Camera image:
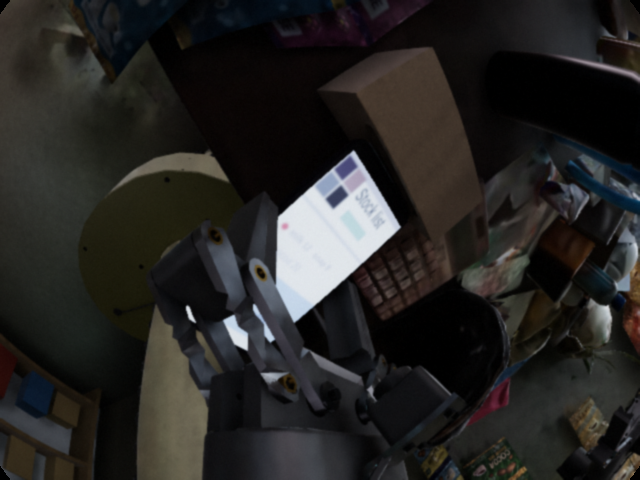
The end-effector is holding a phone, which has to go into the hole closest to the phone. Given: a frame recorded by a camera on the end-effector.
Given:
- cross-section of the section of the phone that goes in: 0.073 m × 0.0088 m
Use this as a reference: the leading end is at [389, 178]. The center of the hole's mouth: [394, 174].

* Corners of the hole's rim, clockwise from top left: [362, 122], [371, 125], [419, 219], [410, 212]
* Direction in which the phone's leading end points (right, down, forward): [0.74, -0.67, -0.01]
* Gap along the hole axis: 2 mm
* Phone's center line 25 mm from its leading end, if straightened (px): [358, 202]
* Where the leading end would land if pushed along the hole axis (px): [392, 176]
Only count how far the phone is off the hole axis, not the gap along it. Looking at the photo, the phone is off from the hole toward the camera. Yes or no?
No
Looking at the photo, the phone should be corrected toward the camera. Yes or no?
Yes
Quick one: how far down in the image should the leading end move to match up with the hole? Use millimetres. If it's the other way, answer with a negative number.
0
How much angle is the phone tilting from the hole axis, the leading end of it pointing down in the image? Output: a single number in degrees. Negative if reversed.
-4
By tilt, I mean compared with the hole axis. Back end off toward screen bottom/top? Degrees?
Toward screen bottom, 4°
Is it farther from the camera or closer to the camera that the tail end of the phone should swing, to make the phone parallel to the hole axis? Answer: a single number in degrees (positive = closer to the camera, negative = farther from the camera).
-5
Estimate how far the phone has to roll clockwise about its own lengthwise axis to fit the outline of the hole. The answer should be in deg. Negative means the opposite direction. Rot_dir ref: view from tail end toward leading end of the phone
0
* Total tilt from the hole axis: 7 degrees
